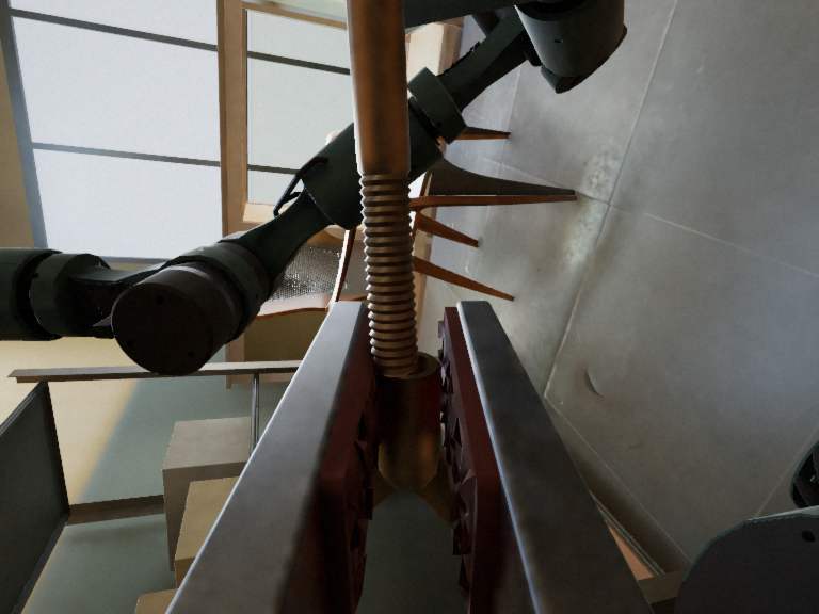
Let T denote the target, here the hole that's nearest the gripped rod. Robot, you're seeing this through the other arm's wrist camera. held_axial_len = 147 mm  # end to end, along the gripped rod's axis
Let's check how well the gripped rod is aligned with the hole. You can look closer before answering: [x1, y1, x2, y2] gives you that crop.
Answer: [200, 110, 530, 440]
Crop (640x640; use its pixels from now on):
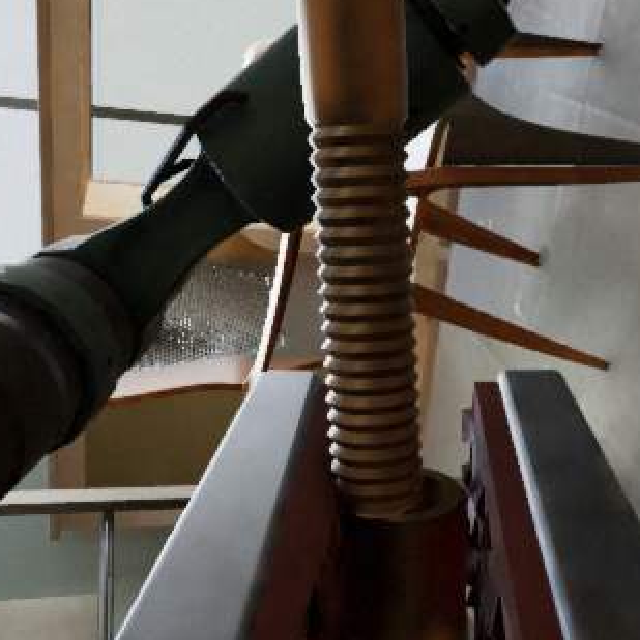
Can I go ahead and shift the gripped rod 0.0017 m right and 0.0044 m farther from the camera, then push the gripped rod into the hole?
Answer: No. Swing the gripped rod's back end 2° right and 8° closer to the camera, pivoting on its leading end. Then make that move, and push it straight in.
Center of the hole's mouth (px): (402, 492)
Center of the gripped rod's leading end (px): (379, 507)
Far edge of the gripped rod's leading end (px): (380, 491)
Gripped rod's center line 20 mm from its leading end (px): (362, 215)
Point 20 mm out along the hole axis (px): (400, 225)
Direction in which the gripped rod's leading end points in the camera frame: [0.05, 0.97, 0.22]
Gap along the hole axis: 0.0012 m
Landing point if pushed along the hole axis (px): (379, 522)
